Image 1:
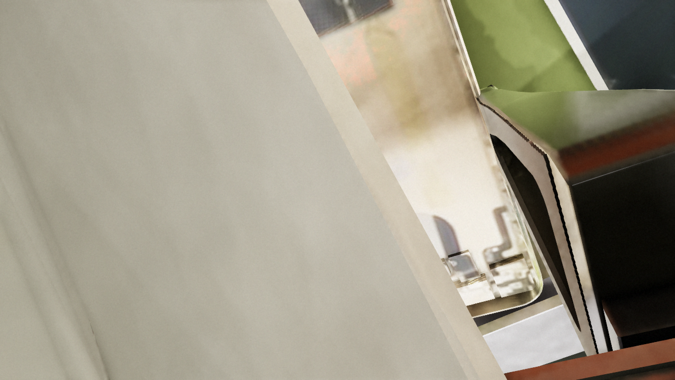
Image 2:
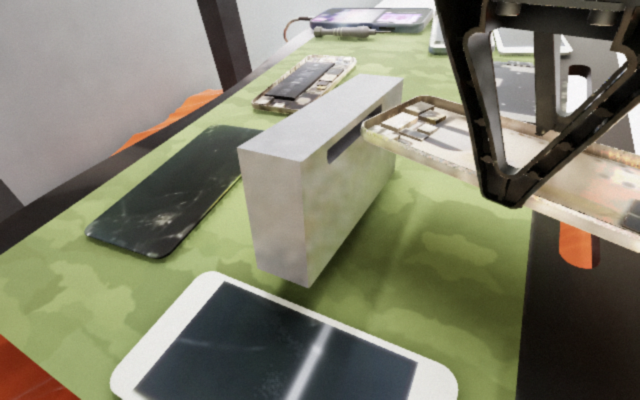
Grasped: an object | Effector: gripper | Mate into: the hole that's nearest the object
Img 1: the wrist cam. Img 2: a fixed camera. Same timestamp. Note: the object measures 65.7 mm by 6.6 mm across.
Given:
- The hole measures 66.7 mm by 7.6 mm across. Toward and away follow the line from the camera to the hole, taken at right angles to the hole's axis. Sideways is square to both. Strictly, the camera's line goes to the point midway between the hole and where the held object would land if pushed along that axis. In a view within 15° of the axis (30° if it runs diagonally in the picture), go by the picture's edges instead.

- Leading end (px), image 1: (453, 317)
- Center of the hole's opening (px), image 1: (533, 293)
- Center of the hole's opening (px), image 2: (358, 130)
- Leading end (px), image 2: (390, 112)
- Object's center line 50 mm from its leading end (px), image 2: (481, 143)
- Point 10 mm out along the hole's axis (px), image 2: (377, 134)
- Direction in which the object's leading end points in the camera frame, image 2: [-0.73, -0.42, 0.54]
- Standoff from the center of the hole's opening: 6.9 mm
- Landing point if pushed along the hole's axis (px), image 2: (378, 110)
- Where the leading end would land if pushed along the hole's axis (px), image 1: (463, 325)

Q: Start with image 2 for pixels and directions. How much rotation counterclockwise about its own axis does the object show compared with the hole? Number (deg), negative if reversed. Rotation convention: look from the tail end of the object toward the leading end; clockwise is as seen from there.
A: 1

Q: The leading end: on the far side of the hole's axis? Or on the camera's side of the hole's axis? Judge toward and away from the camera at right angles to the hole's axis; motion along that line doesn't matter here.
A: Far side

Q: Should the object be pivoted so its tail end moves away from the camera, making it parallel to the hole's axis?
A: Yes

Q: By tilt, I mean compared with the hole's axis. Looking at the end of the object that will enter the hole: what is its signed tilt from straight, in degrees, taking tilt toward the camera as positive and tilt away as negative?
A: -12°

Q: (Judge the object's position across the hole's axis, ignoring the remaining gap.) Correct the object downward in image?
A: Yes

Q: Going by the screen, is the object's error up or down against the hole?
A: The error is up on the screen.

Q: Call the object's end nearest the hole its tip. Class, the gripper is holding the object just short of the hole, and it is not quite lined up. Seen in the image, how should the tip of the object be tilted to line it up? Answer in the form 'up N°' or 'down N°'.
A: down 10°

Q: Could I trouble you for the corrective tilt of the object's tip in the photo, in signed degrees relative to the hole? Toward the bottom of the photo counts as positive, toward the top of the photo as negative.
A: +10°

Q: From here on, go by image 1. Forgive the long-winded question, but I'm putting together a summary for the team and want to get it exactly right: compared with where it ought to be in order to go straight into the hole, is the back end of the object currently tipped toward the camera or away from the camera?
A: Toward

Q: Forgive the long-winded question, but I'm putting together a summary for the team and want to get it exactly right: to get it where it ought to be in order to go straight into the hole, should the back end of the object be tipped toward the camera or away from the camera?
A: Away
